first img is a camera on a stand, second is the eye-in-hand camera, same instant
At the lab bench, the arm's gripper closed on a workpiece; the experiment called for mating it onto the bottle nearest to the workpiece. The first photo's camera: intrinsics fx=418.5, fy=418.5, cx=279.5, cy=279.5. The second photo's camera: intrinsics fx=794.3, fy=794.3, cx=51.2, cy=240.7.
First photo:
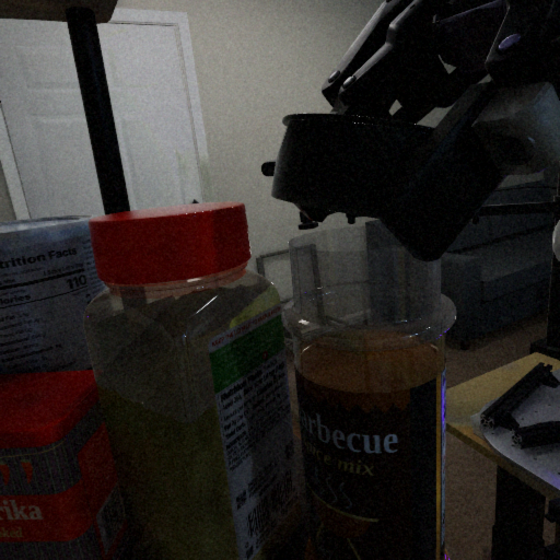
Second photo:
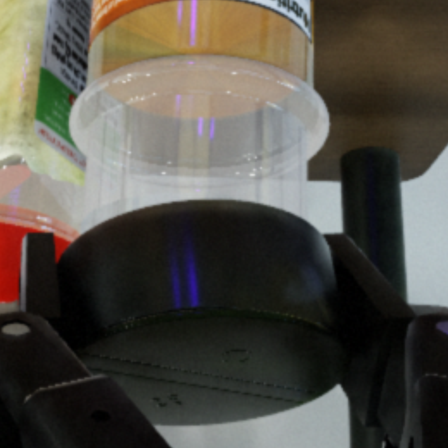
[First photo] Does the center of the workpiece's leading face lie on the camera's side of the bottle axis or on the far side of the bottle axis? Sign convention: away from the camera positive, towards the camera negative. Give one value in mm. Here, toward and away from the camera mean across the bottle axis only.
0.1
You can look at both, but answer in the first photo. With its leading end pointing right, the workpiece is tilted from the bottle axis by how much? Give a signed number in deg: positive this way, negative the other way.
-13
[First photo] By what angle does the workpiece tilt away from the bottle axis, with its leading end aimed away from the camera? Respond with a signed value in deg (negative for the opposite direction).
-3
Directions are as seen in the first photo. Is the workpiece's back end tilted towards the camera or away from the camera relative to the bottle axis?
away
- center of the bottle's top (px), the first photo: (365, 300)
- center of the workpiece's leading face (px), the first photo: (359, 209)
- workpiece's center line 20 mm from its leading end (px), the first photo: (372, 141)
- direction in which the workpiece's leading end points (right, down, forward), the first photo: [-0.15, 0.96, 0.25]
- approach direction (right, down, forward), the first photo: [0.09, 0.96, 0.25]
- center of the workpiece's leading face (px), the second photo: (189, 274)
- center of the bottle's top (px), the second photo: (195, 144)
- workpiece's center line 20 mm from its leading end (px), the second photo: (198, 367)
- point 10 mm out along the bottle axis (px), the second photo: (194, 187)
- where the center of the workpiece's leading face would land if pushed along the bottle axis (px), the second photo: (193, 145)
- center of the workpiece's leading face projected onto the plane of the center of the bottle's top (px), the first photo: (363, 300)
